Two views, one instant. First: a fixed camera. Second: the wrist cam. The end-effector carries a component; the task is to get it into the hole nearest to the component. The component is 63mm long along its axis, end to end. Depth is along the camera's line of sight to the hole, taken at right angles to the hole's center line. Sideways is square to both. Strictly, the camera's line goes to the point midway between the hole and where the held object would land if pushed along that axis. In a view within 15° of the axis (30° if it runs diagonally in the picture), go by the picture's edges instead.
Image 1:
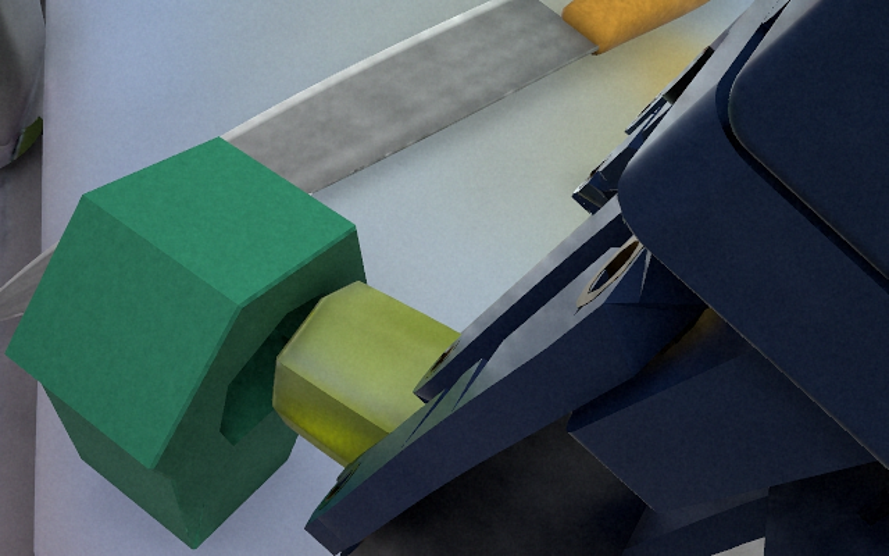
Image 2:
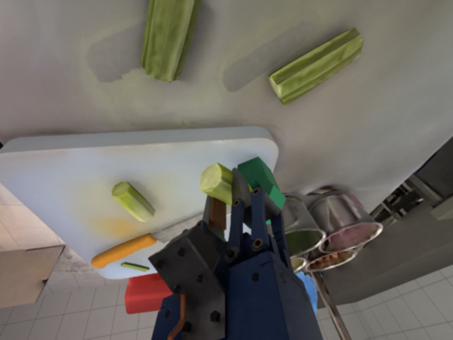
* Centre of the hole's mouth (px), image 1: (278,366)
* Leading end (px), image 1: (318,347)
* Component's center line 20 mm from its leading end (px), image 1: (400,399)
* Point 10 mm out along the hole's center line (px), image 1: (318,395)
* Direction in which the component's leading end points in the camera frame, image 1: [-0.83, -0.47, 0.31]
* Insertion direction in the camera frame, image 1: [-0.82, -0.53, 0.22]
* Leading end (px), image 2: (243,196)
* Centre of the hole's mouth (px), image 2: (248,193)
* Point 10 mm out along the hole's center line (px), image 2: (244,189)
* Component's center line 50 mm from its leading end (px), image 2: (218,181)
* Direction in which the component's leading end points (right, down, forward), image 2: [0.56, 0.41, 0.72]
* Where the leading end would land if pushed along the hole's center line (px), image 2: (245,198)
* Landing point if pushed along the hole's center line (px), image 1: (300,335)
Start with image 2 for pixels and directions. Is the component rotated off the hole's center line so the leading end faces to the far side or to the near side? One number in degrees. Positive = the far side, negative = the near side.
+6
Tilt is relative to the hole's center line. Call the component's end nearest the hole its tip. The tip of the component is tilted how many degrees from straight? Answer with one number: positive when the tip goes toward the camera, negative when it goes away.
-6°
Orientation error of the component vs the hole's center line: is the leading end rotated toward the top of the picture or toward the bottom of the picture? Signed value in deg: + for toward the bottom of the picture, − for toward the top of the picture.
-3
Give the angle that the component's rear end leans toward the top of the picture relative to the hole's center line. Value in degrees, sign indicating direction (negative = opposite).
-3
